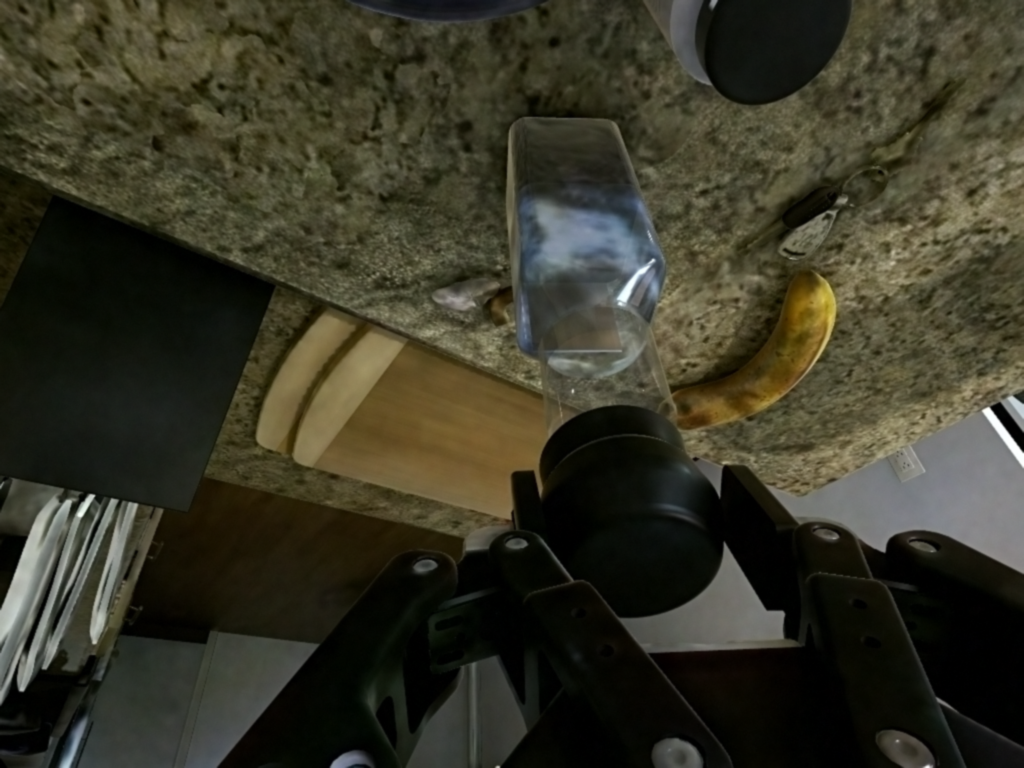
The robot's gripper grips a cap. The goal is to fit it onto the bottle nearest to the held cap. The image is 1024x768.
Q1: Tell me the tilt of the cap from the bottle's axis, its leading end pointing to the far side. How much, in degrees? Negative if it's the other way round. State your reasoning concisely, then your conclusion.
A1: If it were straight, the cap would be seen about 59° from end-on
It's seen about 42° from end-on
Its tail end leans 59 - 42 = 17° to the near side, so its leading end points to the far side
Final answer: 17
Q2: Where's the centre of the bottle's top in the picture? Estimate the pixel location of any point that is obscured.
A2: (612, 434)
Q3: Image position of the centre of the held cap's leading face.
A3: (612, 464)
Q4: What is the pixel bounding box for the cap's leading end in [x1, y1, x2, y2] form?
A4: [539, 404, 685, 516]
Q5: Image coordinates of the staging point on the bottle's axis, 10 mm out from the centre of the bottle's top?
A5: (617, 459)
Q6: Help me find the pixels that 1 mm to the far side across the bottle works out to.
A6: 1.6
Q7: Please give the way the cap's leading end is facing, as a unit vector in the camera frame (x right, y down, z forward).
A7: [-0.02, -0.54, 0.84]
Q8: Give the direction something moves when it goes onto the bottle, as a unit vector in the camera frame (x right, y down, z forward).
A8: [-0.05, -0.77, 0.64]
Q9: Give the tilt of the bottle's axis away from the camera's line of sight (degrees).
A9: 57°
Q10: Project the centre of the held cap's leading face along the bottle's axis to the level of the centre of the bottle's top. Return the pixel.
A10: (606, 435)
